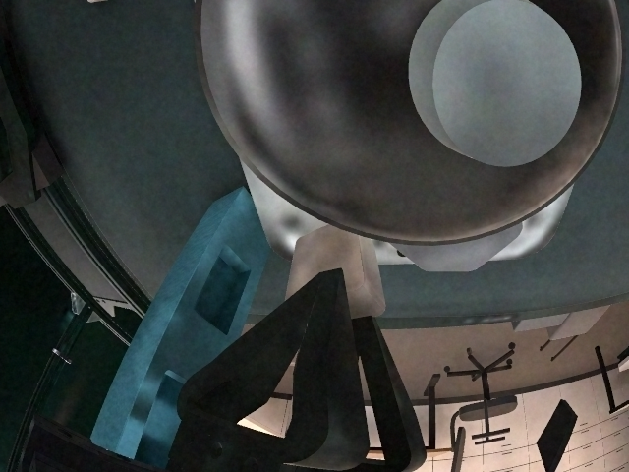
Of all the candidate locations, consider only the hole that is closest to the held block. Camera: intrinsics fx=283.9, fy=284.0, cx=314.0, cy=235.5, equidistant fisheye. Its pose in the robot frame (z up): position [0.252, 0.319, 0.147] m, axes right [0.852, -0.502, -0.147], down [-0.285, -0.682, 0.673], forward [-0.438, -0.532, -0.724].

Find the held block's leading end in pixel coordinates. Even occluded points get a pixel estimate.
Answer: (302, 281)

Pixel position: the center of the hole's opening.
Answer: (225, 287)

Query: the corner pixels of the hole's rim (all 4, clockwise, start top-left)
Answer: (225, 242), (251, 270), (227, 336), (192, 309)

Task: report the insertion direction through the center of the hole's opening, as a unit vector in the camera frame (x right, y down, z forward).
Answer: [-0.85, 0.29, 0.44]

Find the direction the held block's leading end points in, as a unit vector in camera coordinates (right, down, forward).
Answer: [-0.83, 0.34, 0.43]

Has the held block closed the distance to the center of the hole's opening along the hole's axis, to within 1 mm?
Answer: No

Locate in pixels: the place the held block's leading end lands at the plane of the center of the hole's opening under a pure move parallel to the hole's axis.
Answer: (243, 295)

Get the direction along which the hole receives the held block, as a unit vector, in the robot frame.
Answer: [-1.00, 0.00, 0.00]

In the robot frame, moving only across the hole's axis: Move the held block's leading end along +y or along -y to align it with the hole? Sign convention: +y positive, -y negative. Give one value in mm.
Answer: 13.4

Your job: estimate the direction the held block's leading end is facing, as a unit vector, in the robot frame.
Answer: [-1.00, -0.05, 0.04]

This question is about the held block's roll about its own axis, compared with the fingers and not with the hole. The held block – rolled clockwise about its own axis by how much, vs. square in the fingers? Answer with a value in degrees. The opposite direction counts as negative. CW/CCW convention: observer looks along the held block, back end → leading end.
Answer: -1.4

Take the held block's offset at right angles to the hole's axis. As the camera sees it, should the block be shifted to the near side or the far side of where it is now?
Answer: the near side

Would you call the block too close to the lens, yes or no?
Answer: No

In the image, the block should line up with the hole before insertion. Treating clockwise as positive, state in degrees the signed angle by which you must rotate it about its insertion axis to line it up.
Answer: +2.4°

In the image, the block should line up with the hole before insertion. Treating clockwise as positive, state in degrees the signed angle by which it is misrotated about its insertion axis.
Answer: -2.4°

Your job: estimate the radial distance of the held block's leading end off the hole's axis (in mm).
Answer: 14.0
